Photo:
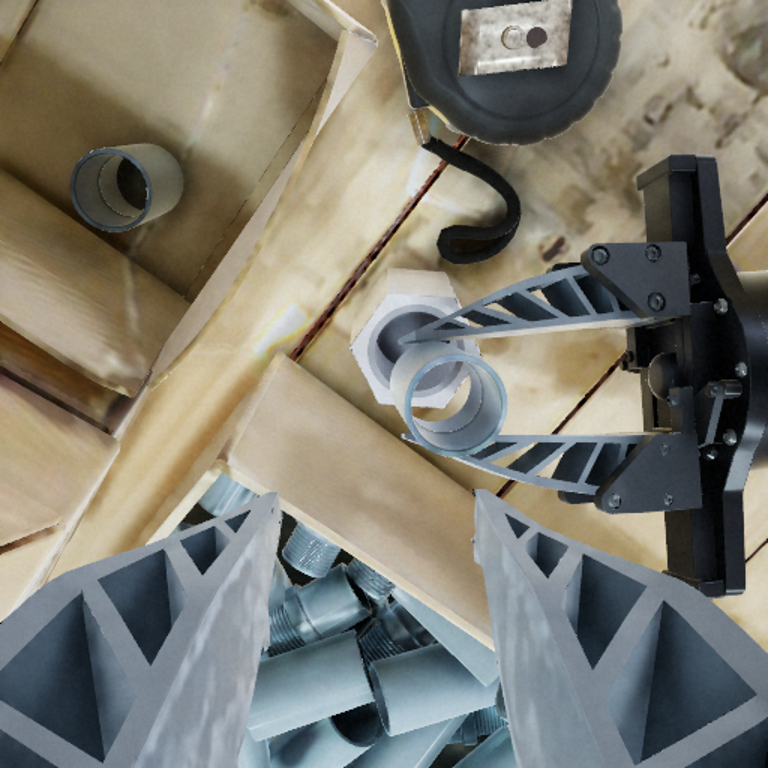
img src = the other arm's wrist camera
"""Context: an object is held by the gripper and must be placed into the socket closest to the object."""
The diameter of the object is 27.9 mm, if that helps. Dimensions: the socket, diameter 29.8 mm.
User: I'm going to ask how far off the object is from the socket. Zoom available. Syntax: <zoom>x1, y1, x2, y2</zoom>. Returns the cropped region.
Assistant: <zoom>310, 280, 530, 500</zoom>
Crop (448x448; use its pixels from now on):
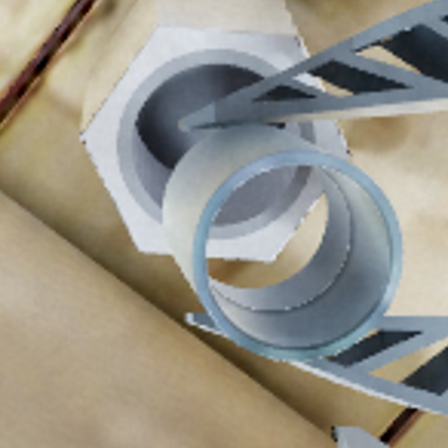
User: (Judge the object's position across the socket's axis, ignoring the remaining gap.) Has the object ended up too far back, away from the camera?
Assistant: Yes
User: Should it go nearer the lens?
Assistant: Yes
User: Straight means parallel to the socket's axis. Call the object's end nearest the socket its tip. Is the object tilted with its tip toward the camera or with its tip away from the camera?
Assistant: It's tilted 9.9° with its tip away from the camera.
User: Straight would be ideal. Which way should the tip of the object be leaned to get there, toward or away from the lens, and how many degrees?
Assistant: Toward the lens, 9.9°
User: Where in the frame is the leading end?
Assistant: (250, 212)
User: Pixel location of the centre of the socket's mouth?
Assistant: (216, 146)
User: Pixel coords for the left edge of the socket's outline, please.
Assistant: (132, 159)
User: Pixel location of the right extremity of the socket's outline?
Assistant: (299, 132)
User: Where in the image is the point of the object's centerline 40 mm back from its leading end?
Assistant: (289, 248)
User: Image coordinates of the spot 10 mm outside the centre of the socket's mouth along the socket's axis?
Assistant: (218, 161)
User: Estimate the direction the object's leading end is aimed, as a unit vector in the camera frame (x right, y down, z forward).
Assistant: [-0.07, -0.12, 0.99]
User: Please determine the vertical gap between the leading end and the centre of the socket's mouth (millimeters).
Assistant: 35 mm
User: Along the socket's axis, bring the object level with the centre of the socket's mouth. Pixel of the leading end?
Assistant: (239, 152)
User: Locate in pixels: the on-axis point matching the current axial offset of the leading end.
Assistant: (223, 205)
